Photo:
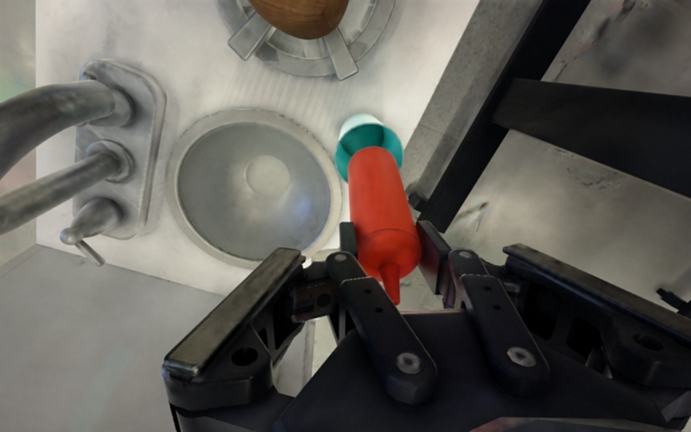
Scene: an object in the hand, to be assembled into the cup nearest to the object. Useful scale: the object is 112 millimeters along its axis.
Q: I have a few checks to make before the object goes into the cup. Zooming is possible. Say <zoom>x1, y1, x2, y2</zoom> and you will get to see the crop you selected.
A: <zoom>240, 50, 490, 300</zoom>
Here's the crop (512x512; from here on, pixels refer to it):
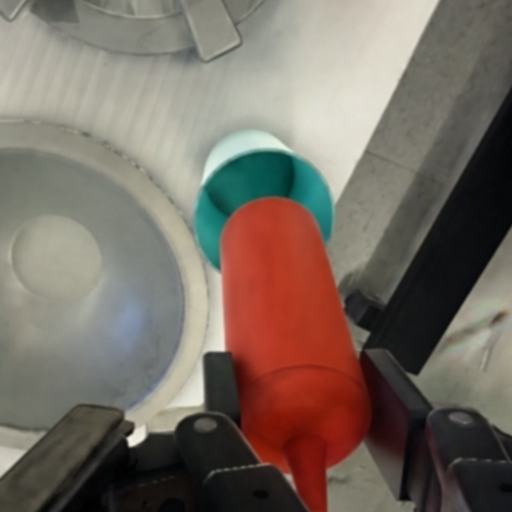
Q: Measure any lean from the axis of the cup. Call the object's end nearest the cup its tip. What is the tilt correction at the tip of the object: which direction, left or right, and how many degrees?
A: Left, 4.7°
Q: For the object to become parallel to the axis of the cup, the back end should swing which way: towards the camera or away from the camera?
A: Towards
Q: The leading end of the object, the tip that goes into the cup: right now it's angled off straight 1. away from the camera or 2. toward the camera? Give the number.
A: 2
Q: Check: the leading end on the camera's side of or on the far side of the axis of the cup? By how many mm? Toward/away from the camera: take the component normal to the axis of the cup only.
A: Far side, 6.1 mm
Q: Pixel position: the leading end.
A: (269, 240)
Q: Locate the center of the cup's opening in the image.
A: (264, 221)
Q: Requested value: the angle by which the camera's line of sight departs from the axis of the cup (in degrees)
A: 17.7 degrees
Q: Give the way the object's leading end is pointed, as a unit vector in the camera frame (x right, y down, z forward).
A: [-0.02, -0.63, 0.77]
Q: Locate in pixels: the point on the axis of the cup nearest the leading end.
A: (265, 224)
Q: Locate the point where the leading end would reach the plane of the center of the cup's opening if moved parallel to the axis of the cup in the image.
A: (268, 237)
